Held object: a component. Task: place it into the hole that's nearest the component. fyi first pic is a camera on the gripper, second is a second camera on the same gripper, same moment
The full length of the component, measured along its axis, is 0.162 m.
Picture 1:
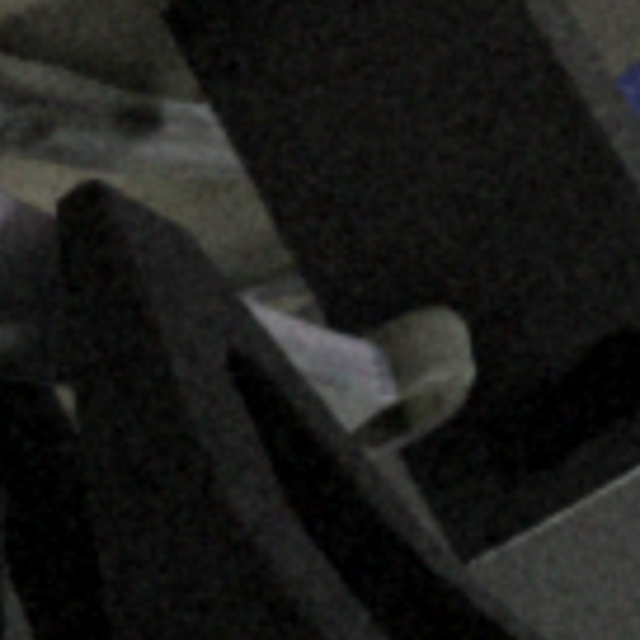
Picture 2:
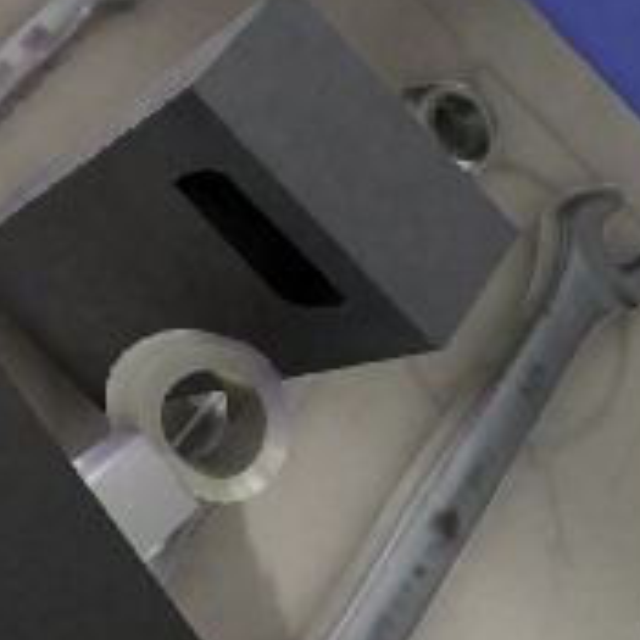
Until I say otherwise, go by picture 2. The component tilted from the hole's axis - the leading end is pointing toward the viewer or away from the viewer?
toward
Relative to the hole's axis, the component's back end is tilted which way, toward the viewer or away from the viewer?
away
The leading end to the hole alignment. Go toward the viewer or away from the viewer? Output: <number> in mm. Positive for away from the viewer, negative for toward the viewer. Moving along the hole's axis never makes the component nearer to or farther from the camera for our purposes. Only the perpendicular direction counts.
-13.3
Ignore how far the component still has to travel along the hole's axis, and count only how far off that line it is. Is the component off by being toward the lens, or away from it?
Away from the lens, 13.3 mm.
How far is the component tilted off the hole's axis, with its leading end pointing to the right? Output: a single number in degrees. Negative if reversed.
12.5
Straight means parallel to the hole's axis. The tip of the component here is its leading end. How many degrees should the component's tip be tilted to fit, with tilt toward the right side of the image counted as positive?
-12.5°
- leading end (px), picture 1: (416, 406)
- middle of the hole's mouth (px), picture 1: (565, 405)
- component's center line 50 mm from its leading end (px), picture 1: (219, 329)
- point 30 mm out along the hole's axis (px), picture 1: (471, 434)
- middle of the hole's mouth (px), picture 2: (256, 240)
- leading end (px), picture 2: (262, 364)
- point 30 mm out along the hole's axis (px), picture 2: (123, 410)
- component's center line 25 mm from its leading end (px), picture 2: (123, 479)
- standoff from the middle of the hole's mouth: 6.6 mm
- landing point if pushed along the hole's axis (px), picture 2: (287, 330)
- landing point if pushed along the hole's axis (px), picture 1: (437, 401)
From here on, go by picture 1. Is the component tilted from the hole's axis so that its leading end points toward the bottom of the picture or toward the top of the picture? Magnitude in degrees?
down, 12.5°
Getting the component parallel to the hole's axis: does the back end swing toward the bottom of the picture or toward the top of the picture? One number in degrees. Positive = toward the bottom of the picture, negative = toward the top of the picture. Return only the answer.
12.5
